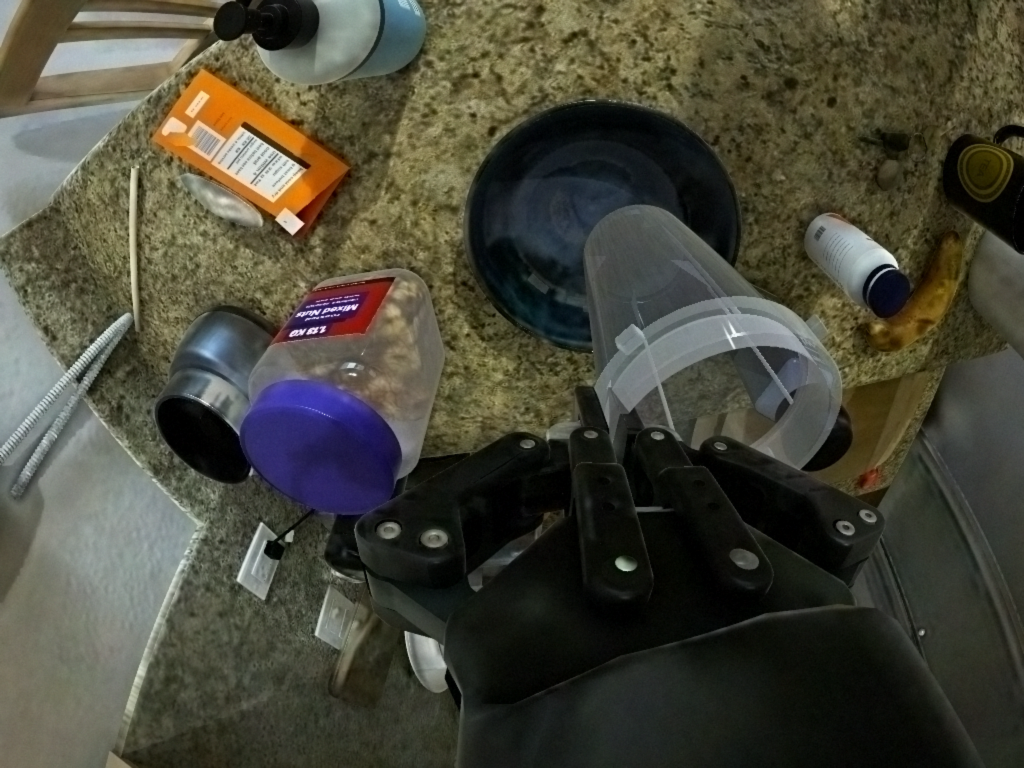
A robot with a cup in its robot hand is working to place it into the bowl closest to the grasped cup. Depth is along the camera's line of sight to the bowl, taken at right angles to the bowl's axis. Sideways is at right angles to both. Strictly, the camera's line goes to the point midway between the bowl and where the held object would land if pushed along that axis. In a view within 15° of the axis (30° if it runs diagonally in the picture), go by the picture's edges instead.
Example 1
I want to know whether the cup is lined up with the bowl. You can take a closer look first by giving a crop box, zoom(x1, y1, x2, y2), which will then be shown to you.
zoom(350, 0, 930, 580)
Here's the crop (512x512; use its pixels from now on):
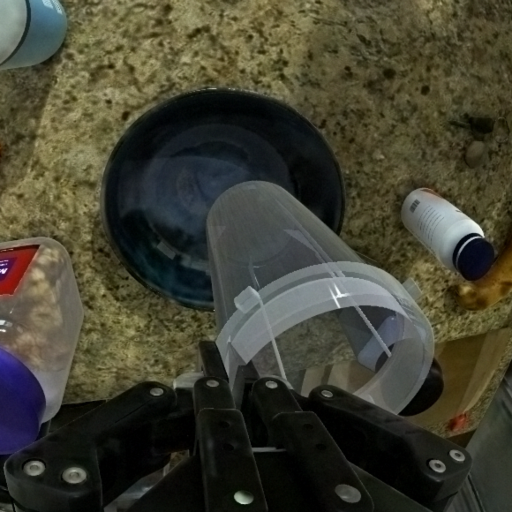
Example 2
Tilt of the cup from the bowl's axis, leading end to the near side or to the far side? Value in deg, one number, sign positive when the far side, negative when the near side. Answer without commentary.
-2
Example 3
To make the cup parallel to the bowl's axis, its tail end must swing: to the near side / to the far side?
near side
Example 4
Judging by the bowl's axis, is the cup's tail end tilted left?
no
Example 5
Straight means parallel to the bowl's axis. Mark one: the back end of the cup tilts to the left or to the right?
right
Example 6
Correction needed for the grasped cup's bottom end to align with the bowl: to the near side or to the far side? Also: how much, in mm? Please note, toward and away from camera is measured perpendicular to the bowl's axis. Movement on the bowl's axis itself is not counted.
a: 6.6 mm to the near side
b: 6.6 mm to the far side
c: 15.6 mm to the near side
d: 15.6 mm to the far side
c
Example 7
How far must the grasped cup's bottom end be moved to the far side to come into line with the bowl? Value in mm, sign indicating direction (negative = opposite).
-15.6
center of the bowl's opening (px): [228, 212]
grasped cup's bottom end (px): [253, 225]
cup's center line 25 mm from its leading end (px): [261, 241]
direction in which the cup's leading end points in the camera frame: [0.00, -0.66, 0.75]
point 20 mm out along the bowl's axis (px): [232, 223]
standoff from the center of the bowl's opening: 3.8 mm
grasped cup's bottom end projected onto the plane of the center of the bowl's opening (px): [252, 223]
